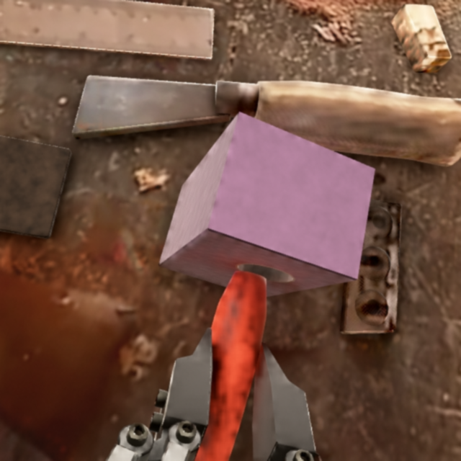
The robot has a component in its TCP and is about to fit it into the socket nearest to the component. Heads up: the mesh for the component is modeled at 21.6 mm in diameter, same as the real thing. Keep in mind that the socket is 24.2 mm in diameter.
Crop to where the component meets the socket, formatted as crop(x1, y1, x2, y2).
crop(150, 200, 380, 430)
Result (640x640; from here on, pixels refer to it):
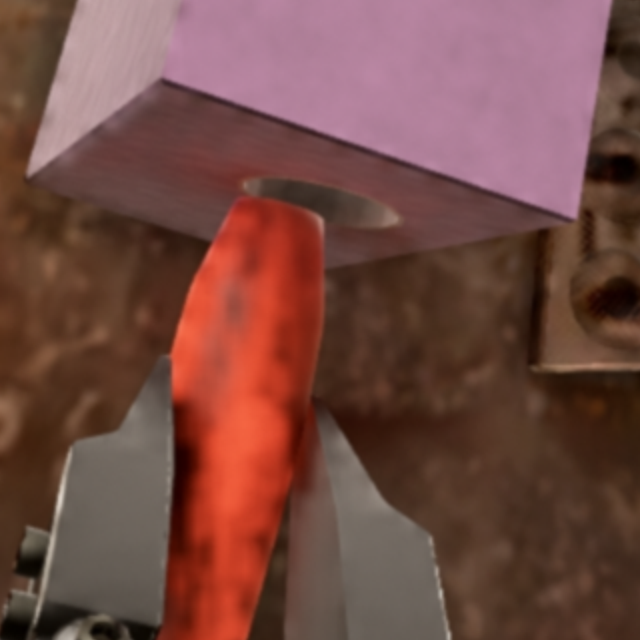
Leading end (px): (279, 211)
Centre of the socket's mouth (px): (319, 203)
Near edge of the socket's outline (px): (325, 185)
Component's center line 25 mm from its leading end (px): (241, 372)
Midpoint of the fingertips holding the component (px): (235, 377)
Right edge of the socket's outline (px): (397, 221)
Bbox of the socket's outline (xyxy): [243, 177, 396, 227]
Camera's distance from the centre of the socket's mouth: 19.7 cm
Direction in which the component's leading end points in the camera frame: [0.24, -0.92, 0.30]
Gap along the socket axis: 2.8 mm
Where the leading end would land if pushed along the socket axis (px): (283, 193)
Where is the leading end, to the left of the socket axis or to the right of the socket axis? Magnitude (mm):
Left, 5.8 mm
